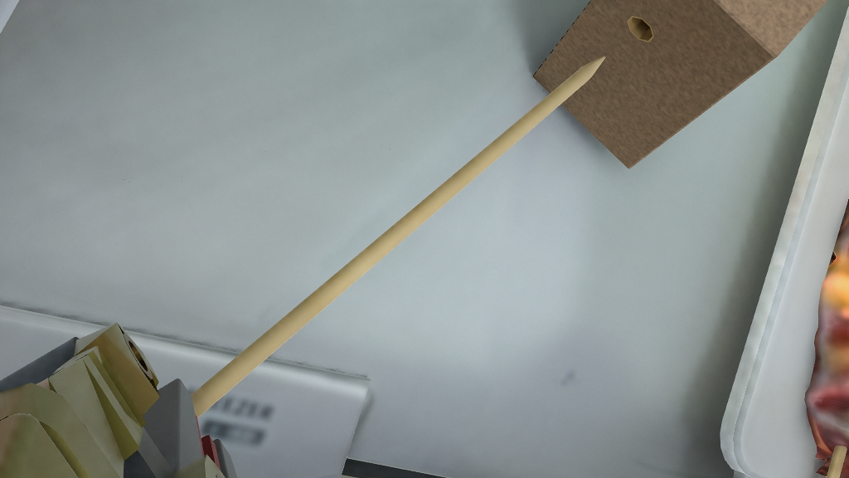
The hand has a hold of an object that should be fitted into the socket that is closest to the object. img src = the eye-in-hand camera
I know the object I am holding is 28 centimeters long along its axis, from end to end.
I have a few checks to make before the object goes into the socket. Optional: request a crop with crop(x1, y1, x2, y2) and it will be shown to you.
crop(510, 0, 670, 160)
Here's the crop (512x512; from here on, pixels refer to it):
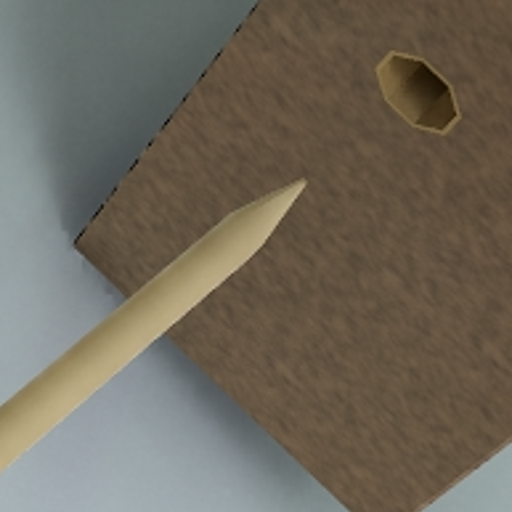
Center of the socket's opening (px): (417, 93)
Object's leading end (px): (303, 181)
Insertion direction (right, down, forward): [0.67, -0.68, 0.30]
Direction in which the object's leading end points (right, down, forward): [0.58, -0.51, 0.63]
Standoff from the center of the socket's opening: 15.0 mm
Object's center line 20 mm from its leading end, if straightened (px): (168, 319)
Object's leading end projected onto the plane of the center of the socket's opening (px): (401, 81)
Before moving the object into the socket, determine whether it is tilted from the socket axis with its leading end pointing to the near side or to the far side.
Far side
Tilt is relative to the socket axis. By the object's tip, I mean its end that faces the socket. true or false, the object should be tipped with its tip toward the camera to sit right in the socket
true
